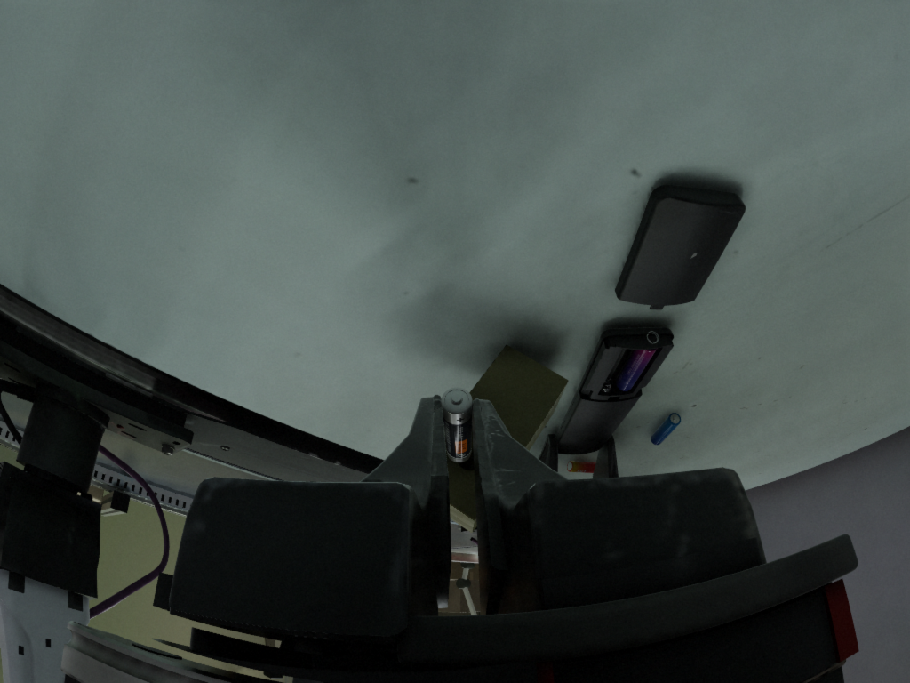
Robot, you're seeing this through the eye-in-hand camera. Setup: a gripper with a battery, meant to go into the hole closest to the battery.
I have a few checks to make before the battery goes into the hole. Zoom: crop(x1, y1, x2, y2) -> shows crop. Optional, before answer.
crop(390, 390, 490, 490)
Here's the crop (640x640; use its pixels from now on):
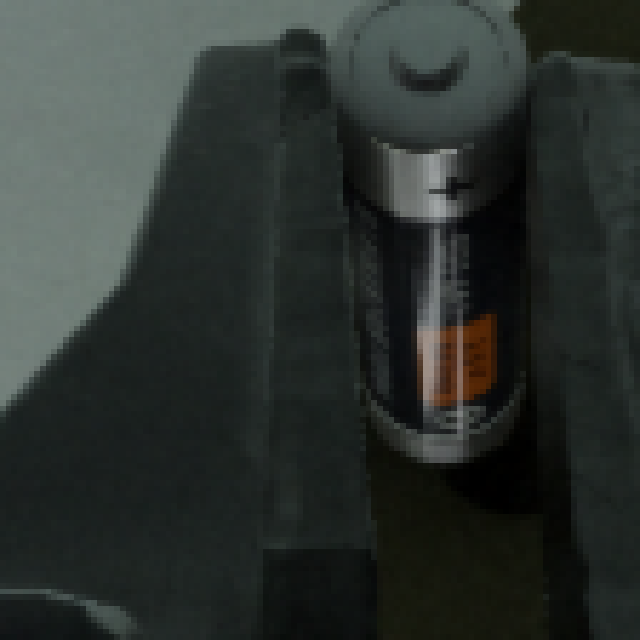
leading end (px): (444, 394)
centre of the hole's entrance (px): (520, 423)
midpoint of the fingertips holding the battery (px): (427, 41)
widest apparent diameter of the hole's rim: 193 px
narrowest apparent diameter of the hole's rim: 180 px
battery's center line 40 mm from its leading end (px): (429, 85)
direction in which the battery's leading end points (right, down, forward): [0.03, 0.61, 0.79]
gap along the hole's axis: 7 mm
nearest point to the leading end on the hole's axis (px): (523, 390)
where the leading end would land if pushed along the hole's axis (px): (444, 427)
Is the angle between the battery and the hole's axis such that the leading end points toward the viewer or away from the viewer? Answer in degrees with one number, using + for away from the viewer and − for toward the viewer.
-5
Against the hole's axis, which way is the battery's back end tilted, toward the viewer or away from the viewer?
away
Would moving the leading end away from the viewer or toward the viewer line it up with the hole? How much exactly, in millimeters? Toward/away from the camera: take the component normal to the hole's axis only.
0 mm
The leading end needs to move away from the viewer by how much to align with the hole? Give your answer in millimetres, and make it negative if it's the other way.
0
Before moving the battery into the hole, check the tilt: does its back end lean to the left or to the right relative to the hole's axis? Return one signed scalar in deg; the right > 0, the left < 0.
-1
